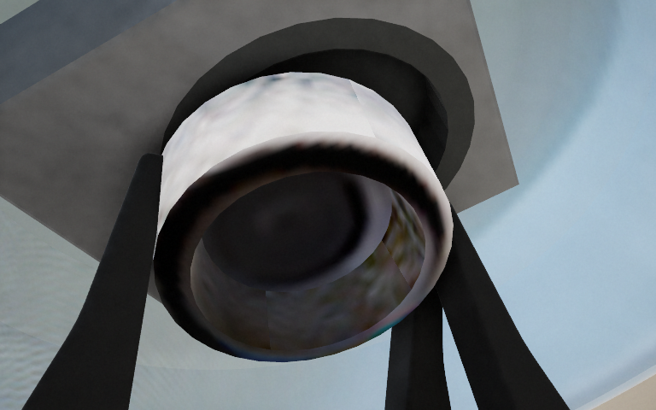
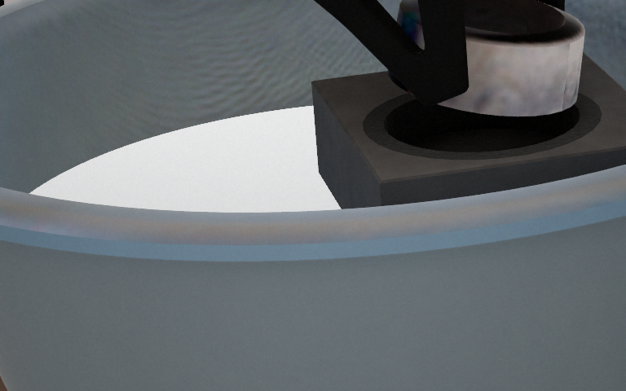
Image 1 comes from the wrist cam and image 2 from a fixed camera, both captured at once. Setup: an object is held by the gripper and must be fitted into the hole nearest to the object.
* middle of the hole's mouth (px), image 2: (481,118)
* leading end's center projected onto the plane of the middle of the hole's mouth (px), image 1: (285,173)
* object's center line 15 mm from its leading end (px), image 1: (305,246)
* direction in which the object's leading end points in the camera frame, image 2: [-0.12, 0.92, 0.37]
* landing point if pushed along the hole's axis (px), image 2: (483,108)
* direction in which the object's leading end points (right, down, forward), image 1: [-0.20, -0.59, 0.79]
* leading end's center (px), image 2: (482,82)
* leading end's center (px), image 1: (293,199)
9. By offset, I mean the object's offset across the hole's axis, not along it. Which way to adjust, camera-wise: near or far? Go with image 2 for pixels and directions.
Near.
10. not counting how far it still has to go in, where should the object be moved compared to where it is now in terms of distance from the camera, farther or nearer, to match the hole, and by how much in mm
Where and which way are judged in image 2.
nearer, 8.5 mm
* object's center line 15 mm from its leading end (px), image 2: (489,33)
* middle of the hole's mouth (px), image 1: (324,164)
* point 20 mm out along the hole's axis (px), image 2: (478,51)
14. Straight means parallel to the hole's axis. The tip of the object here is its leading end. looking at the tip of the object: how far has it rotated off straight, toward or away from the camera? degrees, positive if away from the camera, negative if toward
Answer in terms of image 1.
+11°
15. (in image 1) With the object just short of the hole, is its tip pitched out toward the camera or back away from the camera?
Back away from the camera
